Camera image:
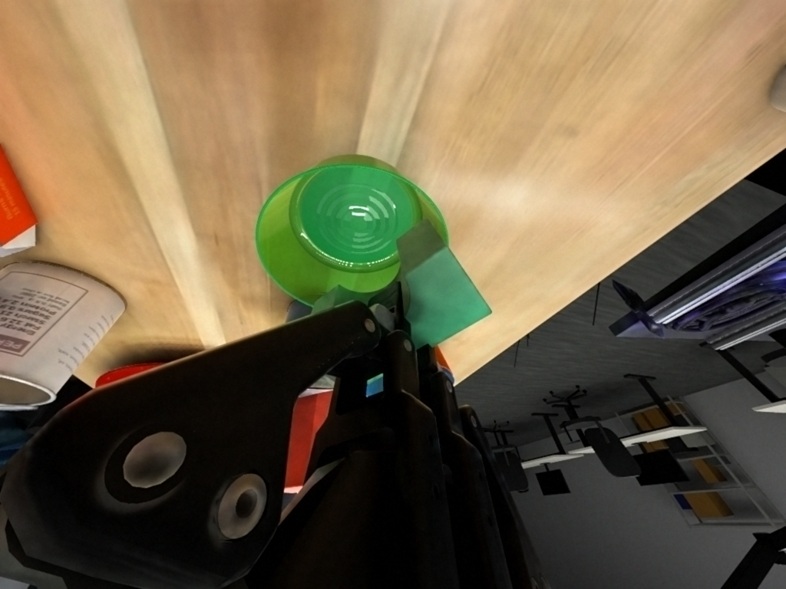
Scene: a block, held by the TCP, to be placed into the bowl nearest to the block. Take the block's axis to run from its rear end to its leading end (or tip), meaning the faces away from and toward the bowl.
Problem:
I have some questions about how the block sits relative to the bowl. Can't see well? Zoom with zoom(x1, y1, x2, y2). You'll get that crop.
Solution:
zoom(250, 0, 690, 440)
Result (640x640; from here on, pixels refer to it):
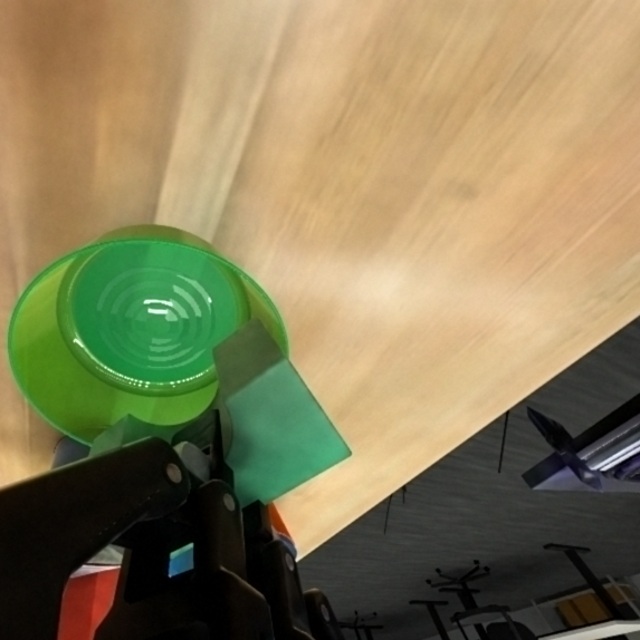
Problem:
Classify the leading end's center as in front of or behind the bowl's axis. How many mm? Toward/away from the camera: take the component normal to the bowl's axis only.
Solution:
in front, 9.5 mm
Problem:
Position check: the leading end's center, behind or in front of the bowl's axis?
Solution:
in front
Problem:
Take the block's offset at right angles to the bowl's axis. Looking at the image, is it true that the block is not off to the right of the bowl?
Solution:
No
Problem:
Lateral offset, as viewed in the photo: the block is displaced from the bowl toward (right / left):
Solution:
Right
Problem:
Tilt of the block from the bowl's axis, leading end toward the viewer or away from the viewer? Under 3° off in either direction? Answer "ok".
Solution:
away
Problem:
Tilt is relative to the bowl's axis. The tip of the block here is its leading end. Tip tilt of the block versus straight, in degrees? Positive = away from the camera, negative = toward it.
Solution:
+16.5°
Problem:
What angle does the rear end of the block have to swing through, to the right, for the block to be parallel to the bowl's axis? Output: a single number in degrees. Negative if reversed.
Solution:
1.1
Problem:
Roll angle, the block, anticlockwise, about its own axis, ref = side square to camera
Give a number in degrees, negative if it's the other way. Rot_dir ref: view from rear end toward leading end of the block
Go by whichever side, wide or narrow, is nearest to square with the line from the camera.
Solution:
33.2
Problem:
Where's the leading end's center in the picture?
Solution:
(201, 417)
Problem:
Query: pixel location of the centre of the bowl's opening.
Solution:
(155, 380)
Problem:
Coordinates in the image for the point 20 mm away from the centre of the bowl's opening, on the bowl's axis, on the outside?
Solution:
(155, 412)
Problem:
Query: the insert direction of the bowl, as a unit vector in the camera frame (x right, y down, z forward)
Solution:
[-0.08, -0.76, 0.65]
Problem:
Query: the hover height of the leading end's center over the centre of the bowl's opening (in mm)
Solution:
31.9 mm
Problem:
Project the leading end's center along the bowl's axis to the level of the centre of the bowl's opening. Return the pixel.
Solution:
(196, 362)
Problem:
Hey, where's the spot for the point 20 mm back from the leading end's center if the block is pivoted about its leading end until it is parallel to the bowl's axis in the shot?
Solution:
(205, 461)
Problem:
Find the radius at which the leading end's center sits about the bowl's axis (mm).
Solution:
20.3 mm
